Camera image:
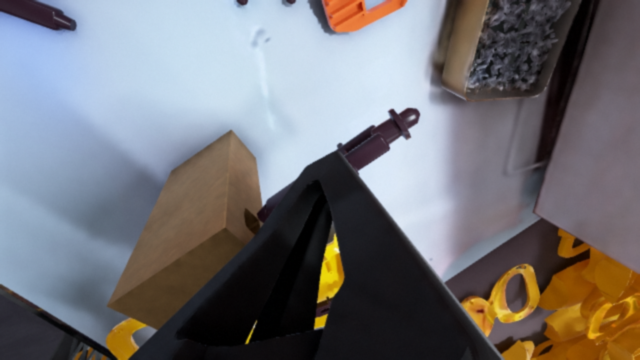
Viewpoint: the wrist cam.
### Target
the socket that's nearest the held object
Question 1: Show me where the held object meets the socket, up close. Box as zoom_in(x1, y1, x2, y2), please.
zoom_in(210, 170, 310, 270)
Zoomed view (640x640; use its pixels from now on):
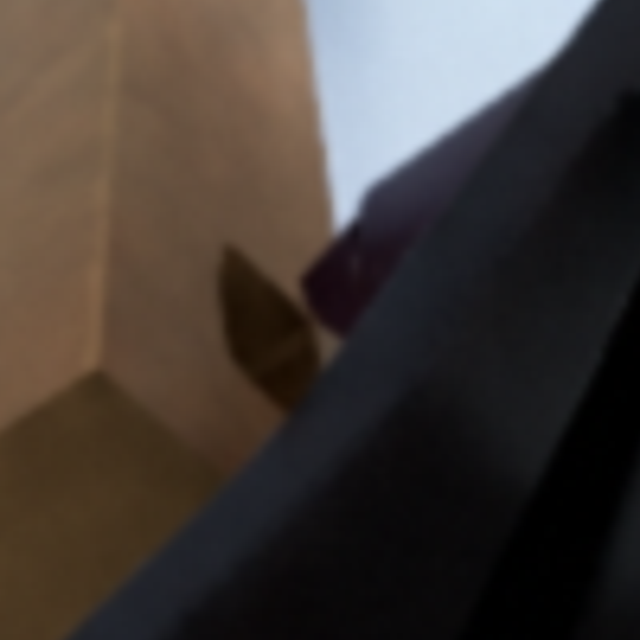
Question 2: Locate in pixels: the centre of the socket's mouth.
(274, 340)
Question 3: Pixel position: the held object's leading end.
(333, 306)
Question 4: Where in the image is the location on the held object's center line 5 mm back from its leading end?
(397, 262)
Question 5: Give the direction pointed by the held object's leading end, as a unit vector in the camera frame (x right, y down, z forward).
[-0.80, 0.54, 0.25]
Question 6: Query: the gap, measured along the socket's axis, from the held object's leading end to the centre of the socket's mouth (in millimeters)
4.8 mm
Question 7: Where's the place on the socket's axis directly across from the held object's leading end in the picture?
(339, 297)
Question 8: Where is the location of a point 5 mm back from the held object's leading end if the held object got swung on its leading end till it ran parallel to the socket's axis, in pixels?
(403, 260)
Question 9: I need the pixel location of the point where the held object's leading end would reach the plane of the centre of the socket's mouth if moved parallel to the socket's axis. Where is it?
(267, 350)
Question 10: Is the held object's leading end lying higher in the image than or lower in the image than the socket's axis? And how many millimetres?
lower, 0.3 mm
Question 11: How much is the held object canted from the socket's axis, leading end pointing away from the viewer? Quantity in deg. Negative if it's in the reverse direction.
11
